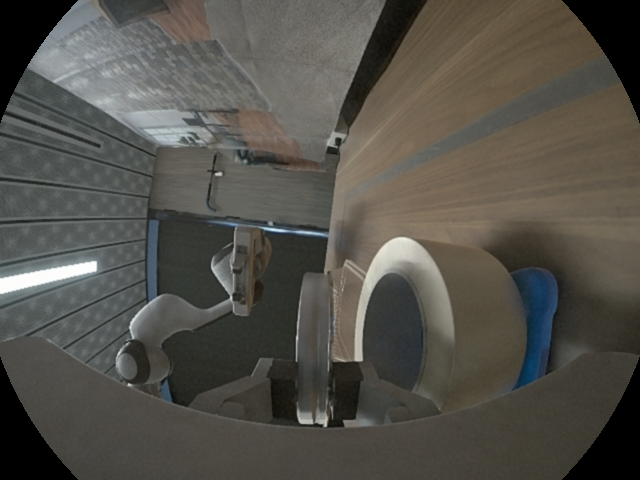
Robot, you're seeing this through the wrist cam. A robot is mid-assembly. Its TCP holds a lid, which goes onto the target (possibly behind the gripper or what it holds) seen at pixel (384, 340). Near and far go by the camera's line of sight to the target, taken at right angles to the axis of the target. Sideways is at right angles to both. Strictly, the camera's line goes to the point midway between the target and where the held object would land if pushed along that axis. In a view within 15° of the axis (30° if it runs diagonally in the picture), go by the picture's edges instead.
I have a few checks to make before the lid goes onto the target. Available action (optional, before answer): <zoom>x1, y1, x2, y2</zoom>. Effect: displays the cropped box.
<zoom>210, 100, 590, 480</zoom>
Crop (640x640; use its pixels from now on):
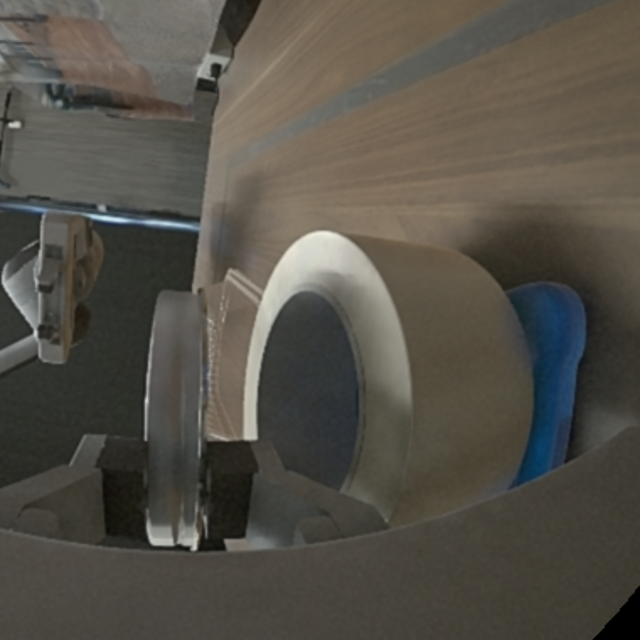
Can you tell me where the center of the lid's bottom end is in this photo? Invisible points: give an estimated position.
[199, 419]
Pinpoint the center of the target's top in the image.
[294, 405]
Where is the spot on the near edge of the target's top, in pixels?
[410, 392]
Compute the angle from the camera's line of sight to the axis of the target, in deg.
65.6 degrees
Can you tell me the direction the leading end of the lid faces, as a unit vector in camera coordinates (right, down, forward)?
[1.00, 0.04, 0.01]
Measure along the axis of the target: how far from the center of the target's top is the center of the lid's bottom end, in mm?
31 mm
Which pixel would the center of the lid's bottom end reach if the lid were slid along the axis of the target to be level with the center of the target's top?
[287, 419]
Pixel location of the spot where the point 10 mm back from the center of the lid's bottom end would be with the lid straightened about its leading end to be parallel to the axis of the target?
[168, 417]
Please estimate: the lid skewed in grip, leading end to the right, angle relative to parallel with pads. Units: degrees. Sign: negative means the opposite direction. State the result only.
+89.6
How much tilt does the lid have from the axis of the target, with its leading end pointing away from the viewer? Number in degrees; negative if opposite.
-7.6
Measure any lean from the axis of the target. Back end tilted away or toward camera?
away
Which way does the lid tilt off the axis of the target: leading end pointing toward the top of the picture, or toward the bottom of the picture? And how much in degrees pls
Up, 1.1 degrees
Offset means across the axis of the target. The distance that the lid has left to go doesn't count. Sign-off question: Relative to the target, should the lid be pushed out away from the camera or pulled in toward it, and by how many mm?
In toward the camera, 6 mm
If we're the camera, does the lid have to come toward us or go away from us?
toward us
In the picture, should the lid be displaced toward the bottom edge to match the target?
No
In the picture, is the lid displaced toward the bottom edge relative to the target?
Yes
